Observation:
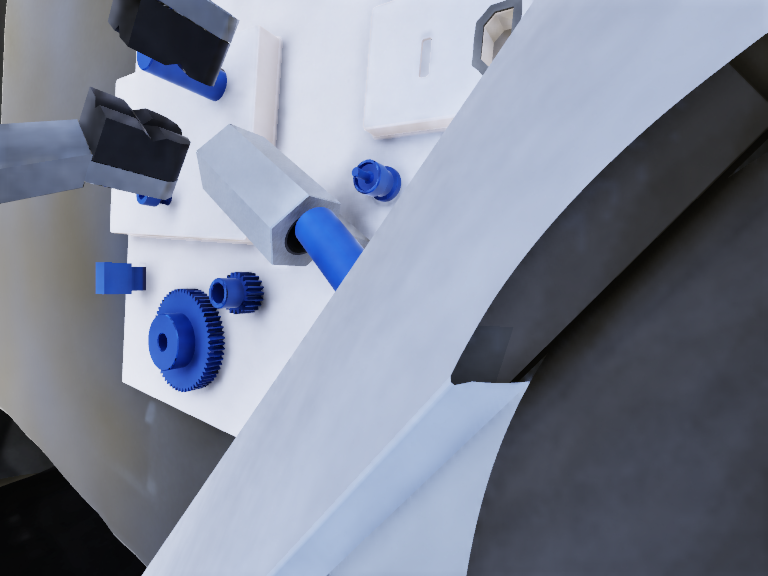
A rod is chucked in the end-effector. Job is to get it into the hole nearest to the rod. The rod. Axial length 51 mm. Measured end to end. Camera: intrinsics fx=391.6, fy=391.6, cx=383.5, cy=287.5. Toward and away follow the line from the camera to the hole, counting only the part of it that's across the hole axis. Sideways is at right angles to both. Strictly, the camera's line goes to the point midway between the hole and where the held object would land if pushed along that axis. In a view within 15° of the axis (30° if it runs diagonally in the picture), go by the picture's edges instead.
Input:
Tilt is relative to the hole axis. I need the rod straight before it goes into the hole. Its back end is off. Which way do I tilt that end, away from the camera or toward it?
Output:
Away from the camera.
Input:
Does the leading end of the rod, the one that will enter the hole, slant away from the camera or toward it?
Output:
away
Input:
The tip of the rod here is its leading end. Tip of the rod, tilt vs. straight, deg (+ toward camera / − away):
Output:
-7°
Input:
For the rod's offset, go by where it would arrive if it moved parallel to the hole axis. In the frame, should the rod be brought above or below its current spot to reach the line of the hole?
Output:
Below
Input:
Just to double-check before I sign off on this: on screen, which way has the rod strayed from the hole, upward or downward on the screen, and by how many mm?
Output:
Upward, 4.1 mm
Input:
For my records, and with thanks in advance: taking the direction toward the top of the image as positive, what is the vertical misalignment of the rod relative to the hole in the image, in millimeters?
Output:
+4.1 mm
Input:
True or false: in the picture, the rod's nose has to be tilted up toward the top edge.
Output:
False
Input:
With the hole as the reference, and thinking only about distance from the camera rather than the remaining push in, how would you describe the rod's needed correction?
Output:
Further from the camera
